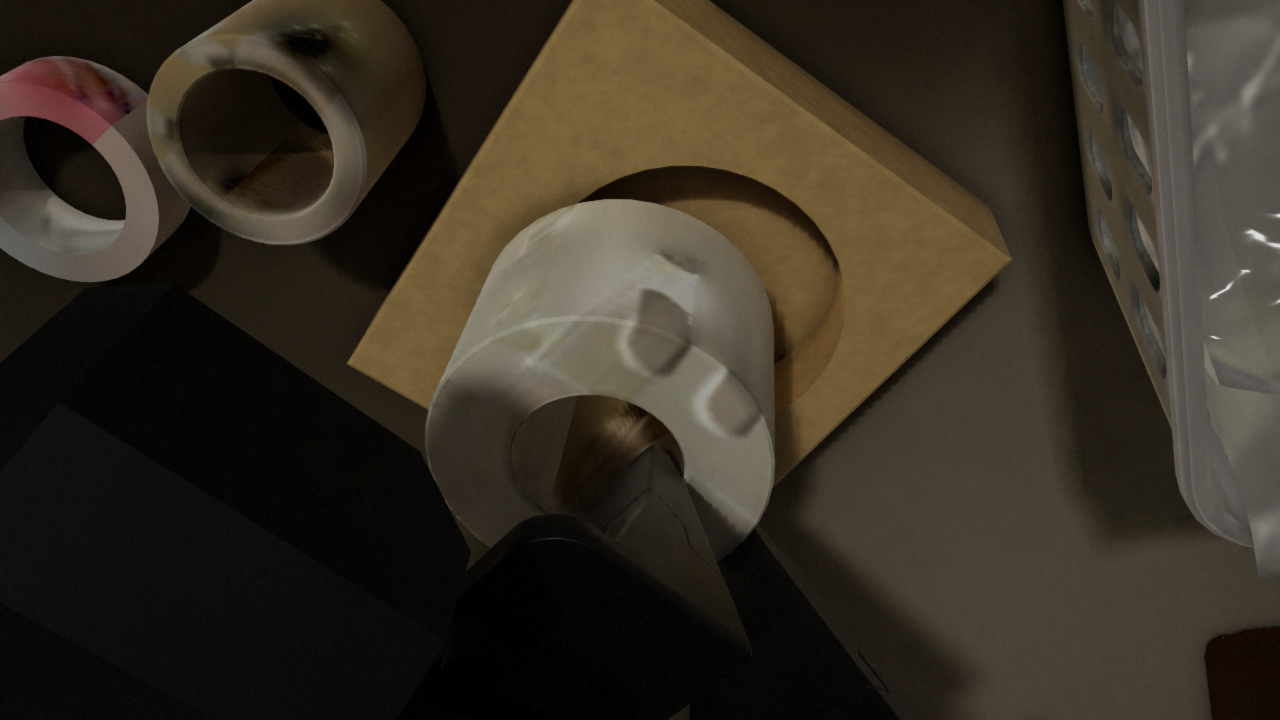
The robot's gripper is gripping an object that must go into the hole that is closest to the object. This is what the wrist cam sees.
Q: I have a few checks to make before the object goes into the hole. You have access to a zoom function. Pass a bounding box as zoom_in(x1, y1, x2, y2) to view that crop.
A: zoom_in(350, 0, 1050, 700)
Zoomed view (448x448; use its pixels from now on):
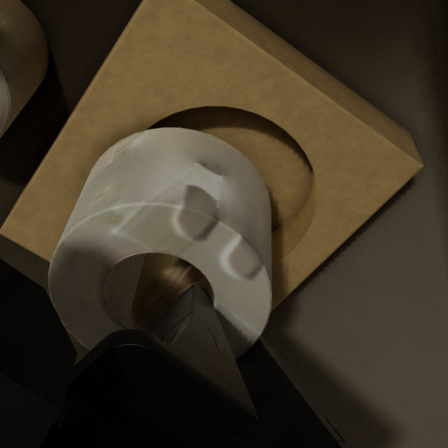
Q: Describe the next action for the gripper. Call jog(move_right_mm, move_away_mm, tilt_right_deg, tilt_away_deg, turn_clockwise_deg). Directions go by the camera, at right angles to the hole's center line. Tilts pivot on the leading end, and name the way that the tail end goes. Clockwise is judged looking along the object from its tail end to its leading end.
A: jog(11.9, -3.2, 1, -1, 0)
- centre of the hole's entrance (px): (215, 199)
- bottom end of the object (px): (176, 213)
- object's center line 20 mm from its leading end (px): (168, 250)
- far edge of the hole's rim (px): (202, 276)
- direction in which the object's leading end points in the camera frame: [0.10, -0.56, 0.82]
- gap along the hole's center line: 7.1 mm
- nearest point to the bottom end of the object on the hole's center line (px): (214, 210)
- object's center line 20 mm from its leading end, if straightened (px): (169, 249)
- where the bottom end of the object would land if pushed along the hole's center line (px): (178, 201)
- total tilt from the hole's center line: 0.7°
